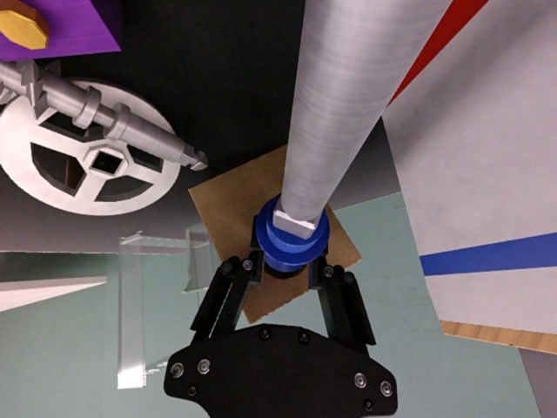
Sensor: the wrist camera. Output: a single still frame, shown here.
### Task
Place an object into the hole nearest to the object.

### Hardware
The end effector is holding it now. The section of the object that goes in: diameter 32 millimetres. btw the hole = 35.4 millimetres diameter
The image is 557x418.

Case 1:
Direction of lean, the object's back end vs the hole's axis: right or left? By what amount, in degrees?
0.9° right
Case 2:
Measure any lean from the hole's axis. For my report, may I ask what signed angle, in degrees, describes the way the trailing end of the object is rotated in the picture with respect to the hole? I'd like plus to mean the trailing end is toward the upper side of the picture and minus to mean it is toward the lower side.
+3.5°
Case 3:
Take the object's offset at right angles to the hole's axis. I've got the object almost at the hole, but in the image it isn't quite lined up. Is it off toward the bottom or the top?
top
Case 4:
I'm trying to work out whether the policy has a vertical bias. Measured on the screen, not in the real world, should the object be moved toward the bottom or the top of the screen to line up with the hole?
Bottom
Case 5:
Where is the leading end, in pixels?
[286, 246]
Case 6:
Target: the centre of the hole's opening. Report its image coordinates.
[283, 251]
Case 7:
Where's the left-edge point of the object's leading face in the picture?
[261, 246]
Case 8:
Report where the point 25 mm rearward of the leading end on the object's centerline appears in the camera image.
[289, 237]
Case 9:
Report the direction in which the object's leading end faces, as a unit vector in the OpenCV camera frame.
[-0.04, 0.35, 0.93]
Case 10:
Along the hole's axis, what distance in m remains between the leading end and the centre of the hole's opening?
Hard to tell from nearly end-on: probably 0.000 to 0.013 m. A look from the side would help.
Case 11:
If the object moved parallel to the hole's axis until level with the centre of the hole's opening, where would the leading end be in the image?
[285, 248]
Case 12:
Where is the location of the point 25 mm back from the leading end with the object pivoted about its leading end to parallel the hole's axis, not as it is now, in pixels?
[288, 239]
